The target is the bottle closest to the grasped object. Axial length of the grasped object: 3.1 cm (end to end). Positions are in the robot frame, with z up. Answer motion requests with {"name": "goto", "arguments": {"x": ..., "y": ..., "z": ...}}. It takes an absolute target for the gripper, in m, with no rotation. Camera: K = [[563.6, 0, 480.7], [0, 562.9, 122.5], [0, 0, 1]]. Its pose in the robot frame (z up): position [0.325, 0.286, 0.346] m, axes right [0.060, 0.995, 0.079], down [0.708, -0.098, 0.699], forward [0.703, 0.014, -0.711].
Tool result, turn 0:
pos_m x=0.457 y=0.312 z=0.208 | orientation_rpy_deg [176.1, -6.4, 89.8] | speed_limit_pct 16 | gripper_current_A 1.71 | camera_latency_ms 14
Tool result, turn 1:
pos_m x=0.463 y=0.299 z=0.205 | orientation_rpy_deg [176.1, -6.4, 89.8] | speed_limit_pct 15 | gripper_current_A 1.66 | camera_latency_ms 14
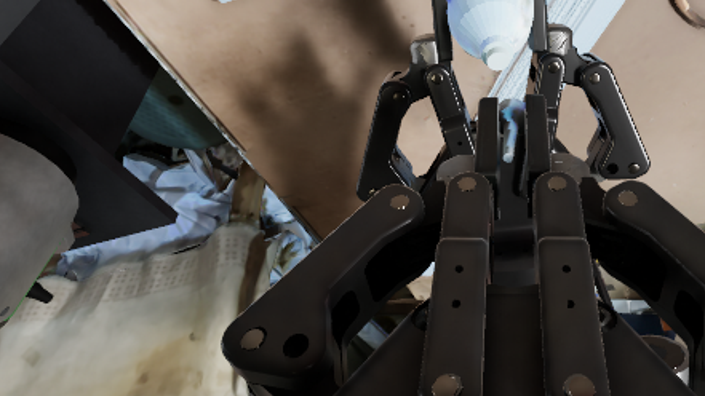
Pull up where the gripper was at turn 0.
x=0.457 y=0.312 z=0.208

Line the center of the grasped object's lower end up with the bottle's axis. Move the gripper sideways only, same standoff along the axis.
{"name": "goto", "arguments": {"x": 0.463, "y": 0.297, "z": 0.205}}

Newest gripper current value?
1.66 A
